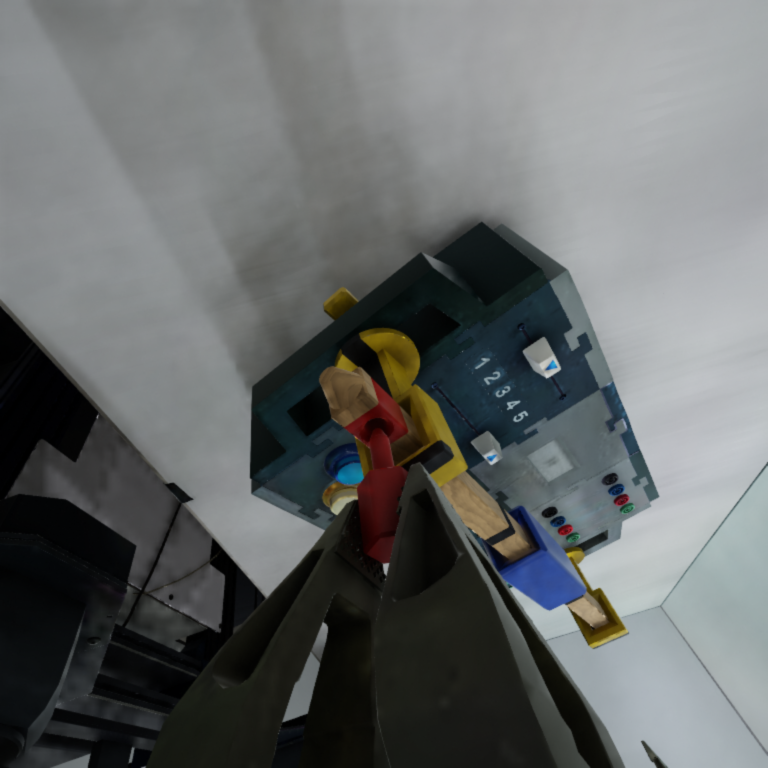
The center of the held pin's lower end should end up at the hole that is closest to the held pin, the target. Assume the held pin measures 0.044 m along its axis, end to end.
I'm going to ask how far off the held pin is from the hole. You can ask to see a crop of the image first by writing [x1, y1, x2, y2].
[310, 410, 430, 530]
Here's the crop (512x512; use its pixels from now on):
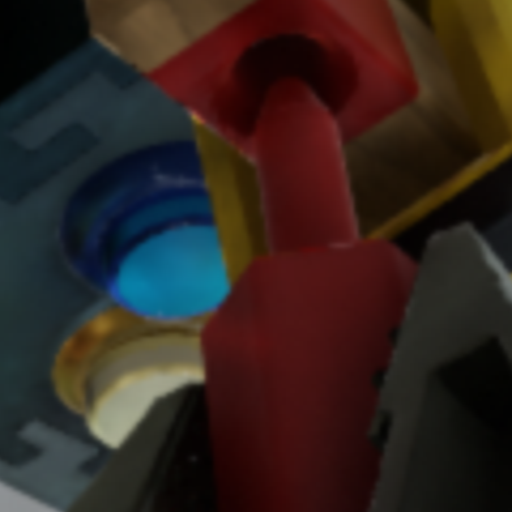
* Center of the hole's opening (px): (285, 86)
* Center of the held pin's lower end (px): (287, 88)
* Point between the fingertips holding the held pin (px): (346, 366)
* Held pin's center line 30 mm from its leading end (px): (341, 403)
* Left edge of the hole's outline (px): (220, 105)
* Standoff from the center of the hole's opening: 2.2 mm
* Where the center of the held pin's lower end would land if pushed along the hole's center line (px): (282, 69)
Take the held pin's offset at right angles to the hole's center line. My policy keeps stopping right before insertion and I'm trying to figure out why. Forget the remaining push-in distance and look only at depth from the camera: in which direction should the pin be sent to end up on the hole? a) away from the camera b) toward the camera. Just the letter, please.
a
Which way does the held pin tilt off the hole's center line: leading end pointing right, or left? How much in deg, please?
Right, 5°
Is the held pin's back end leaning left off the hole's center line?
Yes
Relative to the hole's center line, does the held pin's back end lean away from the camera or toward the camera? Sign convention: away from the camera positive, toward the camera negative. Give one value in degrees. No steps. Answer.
+1
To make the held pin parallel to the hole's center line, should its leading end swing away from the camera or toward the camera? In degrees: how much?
Away, 1°
